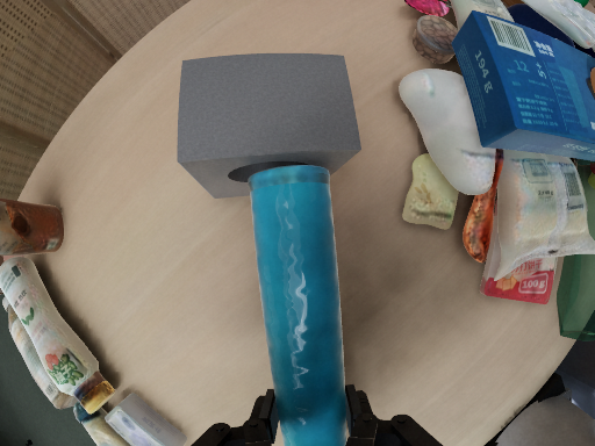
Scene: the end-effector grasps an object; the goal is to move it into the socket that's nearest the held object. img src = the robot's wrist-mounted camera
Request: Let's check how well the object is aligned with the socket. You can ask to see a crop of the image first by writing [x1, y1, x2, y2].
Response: [40, 76, 410, 446]
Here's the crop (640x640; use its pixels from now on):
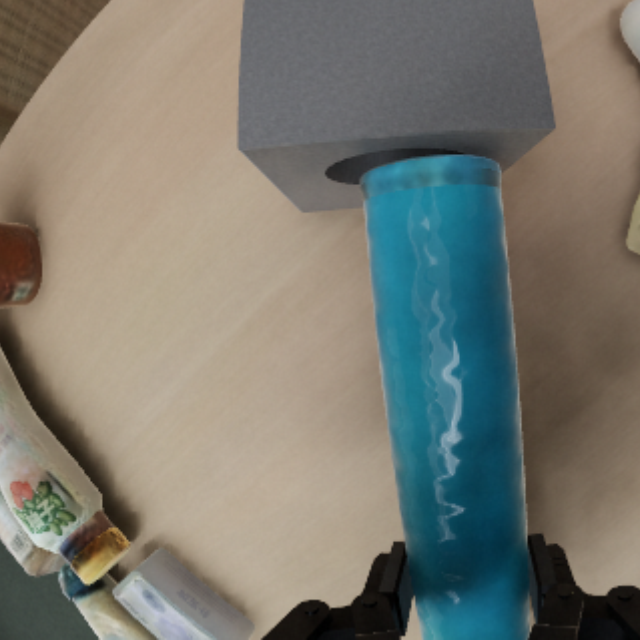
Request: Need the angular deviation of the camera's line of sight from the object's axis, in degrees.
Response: 79°
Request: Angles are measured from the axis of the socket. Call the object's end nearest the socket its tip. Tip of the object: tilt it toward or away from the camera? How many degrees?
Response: Away, 2°
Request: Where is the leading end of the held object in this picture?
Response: (429, 169)
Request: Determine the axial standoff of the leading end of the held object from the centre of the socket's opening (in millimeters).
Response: 1.4 mm
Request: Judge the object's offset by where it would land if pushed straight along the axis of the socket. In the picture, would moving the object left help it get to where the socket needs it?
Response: Yes
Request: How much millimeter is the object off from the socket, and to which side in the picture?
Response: 10.3 mm to the right
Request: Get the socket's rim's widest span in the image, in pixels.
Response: 147 px
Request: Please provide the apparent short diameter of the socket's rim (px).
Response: 35 px
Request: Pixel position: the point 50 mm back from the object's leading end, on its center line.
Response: (444, 320)
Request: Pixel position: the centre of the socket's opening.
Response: (398, 169)
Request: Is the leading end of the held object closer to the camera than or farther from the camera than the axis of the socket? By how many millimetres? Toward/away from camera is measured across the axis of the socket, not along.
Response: Hard to tell from this view: probably between 5.0 mm closer and 8.0 mm farther. A closer look or another angle would help.
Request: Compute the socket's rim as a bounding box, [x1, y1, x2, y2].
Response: [325, 147, 471, 185]
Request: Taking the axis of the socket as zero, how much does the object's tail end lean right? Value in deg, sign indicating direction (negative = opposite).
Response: 0
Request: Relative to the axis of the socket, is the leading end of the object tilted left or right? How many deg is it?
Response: 0°
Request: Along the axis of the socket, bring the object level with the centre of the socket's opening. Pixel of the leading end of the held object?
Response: (429, 165)
